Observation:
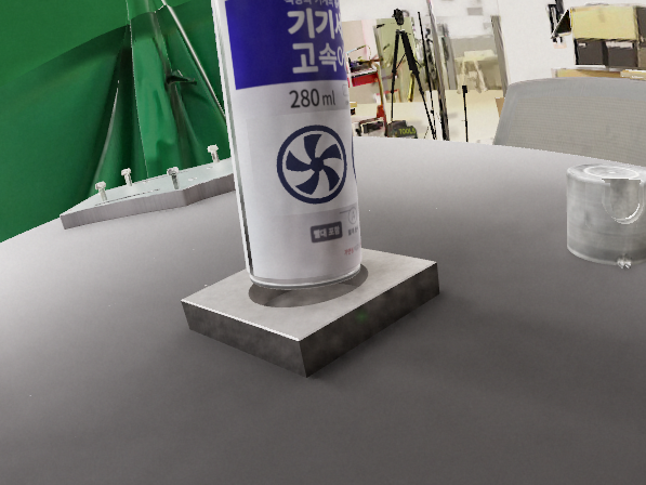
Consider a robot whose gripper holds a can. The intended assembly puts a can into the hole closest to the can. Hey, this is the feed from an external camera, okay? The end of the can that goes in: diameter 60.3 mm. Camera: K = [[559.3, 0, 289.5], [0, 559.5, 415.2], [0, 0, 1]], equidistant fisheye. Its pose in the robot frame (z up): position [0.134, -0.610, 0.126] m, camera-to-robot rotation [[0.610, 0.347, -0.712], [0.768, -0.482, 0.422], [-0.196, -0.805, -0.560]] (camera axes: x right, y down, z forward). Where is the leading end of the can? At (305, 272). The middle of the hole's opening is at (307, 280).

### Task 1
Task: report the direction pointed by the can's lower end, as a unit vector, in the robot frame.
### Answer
[0.00, -0.11, -0.99]
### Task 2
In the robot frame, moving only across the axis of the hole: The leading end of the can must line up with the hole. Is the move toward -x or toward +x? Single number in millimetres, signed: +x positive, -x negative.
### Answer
0
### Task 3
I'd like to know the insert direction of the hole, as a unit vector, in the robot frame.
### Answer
[0.00, 0.00, -1.00]
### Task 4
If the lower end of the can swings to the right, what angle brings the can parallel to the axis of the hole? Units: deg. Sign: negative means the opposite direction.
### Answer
5
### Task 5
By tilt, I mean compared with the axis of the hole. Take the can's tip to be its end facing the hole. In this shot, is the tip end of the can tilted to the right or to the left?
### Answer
It's tilted to the left.
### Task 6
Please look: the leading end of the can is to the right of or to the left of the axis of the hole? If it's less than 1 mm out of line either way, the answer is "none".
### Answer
none
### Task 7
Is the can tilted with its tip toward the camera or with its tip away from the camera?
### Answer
It's tilted 4° with its tip toward the camera.
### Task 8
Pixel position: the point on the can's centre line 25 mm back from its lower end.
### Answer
(300, 226)
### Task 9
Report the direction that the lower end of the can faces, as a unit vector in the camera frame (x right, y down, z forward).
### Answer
[0.11, 0.85, 0.51]
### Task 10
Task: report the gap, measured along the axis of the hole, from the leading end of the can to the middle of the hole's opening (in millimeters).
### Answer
5
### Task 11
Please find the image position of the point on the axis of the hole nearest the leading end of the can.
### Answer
(305, 272)
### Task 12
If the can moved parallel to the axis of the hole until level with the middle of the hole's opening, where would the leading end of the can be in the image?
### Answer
(306, 281)
